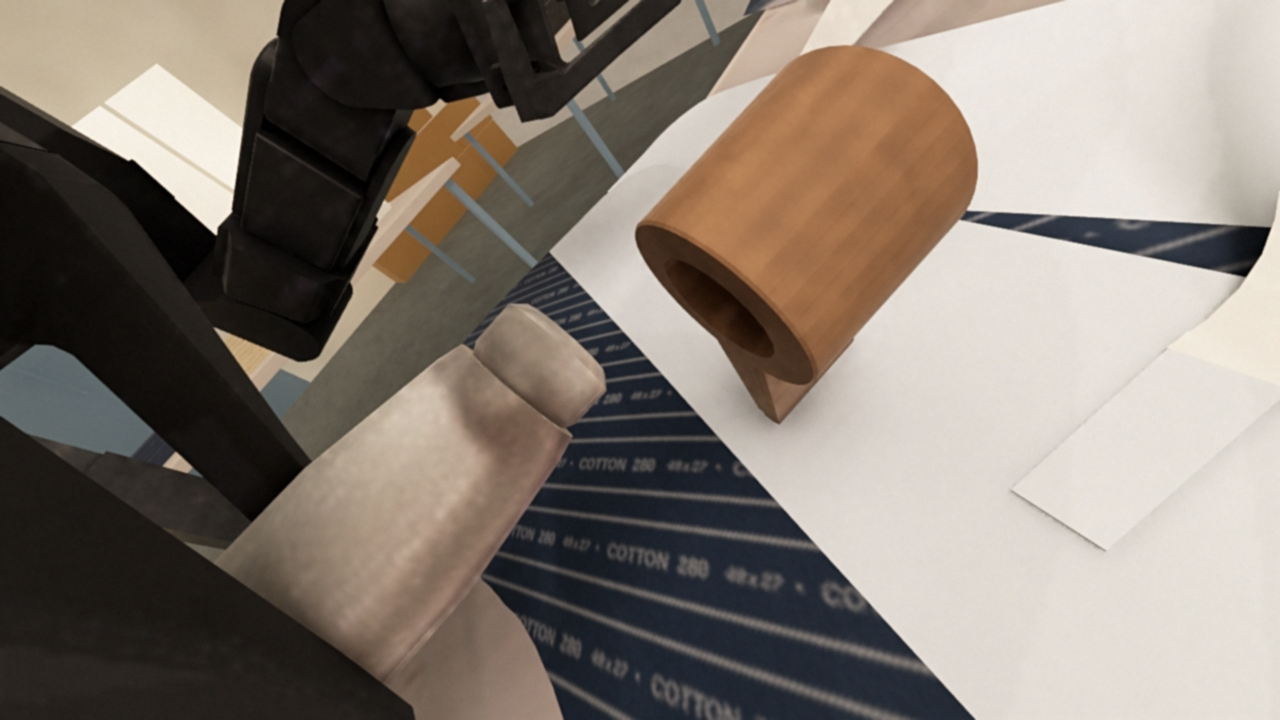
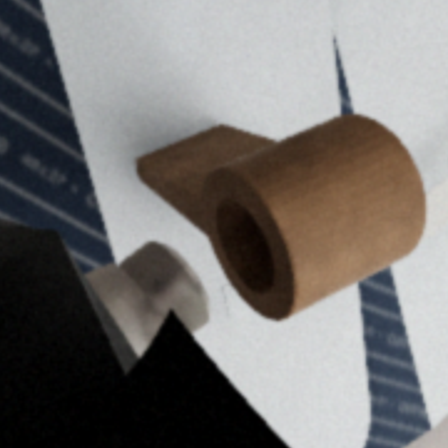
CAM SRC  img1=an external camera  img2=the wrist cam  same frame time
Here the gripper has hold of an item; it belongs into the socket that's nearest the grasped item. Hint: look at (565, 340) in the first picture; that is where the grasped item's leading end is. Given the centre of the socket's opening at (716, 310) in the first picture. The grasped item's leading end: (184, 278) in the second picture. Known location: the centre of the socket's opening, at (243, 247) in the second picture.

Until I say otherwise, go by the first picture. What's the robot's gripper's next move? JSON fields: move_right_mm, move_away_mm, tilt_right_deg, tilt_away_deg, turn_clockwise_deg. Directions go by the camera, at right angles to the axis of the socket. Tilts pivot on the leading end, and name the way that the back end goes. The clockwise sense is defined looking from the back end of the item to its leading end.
{"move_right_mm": 17.0, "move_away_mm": 5.4, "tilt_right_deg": -2, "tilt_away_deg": 10, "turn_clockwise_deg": 0}
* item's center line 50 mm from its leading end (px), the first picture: (347, 579)
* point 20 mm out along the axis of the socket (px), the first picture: (648, 384)
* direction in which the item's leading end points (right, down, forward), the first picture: [0.64, -0.75, 0.20]
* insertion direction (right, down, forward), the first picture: [0.68, -0.74, 0.03]
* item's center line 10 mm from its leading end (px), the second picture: (148, 303)
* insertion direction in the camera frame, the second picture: [0.89, -0.42, 0.20]
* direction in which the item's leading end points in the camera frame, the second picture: [0.80, -0.57, 0.22]
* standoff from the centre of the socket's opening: 24.1 mm
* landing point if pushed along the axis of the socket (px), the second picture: (273, 236)
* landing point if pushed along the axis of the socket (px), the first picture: (656, 242)
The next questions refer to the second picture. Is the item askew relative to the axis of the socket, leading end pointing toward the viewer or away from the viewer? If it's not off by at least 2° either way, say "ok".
ok
